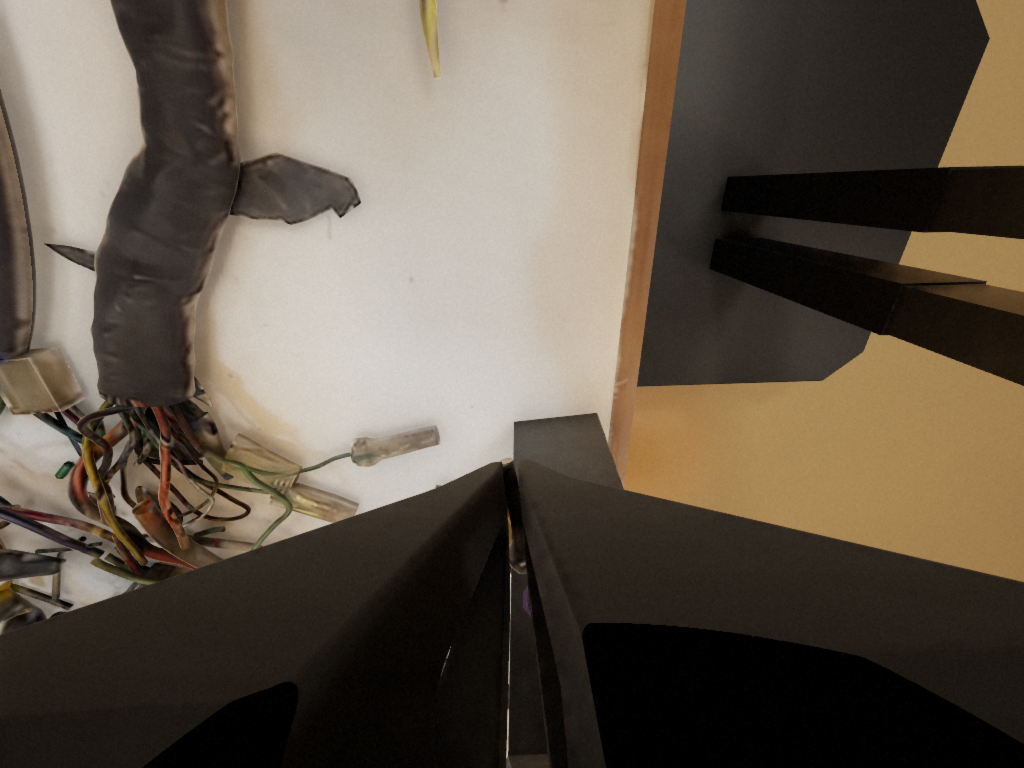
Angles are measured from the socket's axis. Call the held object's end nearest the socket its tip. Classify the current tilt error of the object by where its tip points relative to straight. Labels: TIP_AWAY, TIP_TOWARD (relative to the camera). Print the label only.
TIP_TOWARD

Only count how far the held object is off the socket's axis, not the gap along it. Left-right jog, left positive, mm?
-4.3 mm

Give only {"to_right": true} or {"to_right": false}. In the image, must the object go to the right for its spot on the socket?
{"to_right": true}

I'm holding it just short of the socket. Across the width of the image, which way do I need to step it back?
To the right.
